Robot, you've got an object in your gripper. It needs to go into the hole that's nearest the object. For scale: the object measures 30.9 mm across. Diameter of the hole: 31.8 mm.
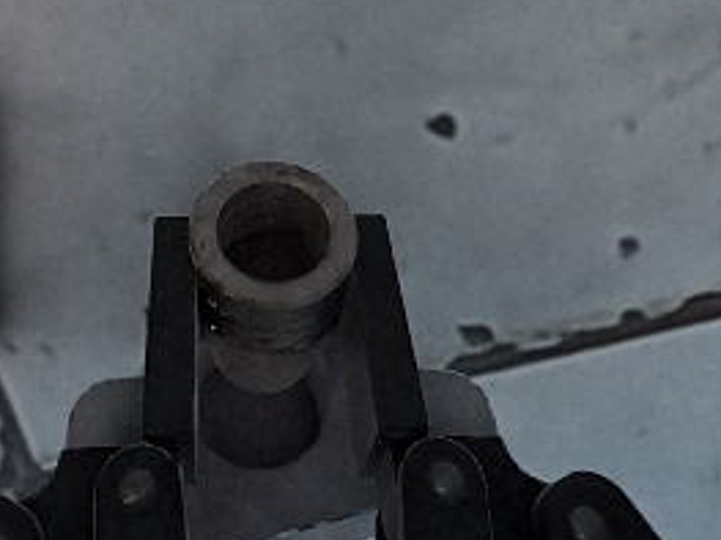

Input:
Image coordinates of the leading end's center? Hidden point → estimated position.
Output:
(262, 339)

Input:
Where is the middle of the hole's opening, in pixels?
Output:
(259, 384)

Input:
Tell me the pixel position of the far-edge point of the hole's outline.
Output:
(267, 311)

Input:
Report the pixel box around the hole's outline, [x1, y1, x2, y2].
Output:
[186, 311, 331, 469]

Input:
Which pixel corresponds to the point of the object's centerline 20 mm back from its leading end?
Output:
(267, 291)

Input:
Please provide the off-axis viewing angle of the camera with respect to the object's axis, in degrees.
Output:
26.3

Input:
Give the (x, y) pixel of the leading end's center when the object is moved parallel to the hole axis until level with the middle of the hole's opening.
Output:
(261, 350)

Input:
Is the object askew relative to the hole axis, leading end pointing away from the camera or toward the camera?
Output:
toward

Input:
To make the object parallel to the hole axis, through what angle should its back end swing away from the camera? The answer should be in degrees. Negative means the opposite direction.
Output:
-5.2

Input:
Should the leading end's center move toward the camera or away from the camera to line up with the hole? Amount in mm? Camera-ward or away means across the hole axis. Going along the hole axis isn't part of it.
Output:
7.2 mm toward

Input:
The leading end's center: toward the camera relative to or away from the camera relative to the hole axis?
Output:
away
